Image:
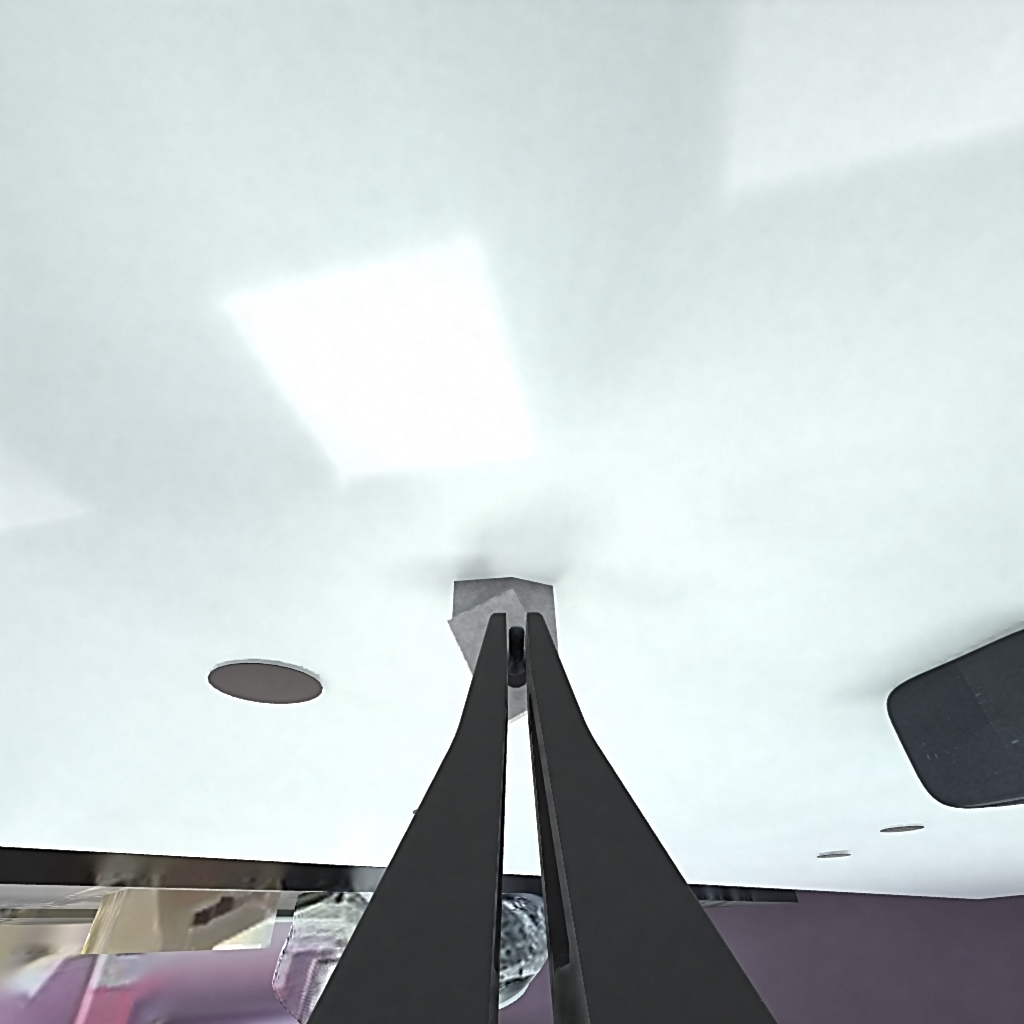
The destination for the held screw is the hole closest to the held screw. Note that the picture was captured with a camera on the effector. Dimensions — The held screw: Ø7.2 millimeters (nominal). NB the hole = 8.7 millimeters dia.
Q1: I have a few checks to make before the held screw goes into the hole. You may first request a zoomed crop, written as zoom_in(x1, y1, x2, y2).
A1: zoom_in(440, 580, 580, 720)
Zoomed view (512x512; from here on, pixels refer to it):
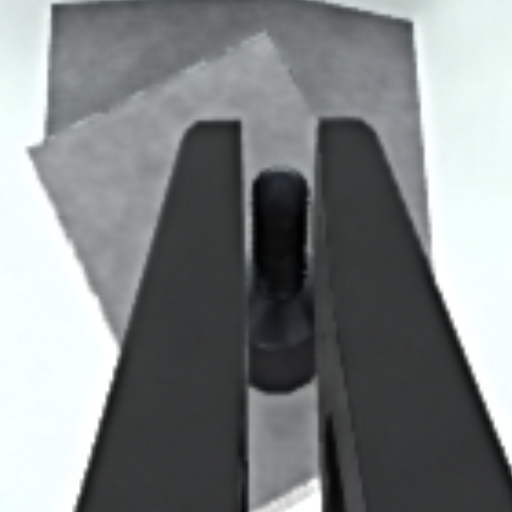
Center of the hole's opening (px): (276, 340)
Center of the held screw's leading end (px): (277, 297)
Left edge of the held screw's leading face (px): (223, 297)
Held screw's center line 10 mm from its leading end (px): (279, 235)
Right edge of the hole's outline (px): (328, 340)
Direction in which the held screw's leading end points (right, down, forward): [0.00, 0.61, 0.79]
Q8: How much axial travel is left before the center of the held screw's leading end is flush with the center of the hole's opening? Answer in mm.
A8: Can't tell exactly from nearly end-on: about 26 to 44 mm. A look from the side would help.
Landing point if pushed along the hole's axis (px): (270, 377)
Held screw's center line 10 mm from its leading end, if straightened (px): (280, 266)
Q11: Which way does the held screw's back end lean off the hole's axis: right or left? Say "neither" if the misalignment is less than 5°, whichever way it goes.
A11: neither
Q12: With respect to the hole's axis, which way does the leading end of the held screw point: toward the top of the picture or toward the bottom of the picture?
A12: Down
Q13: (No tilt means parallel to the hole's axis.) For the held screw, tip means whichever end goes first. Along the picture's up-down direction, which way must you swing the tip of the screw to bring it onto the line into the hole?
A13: Upward
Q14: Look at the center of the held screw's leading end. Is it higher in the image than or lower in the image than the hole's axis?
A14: Lower
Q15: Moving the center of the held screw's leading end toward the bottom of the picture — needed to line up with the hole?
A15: No
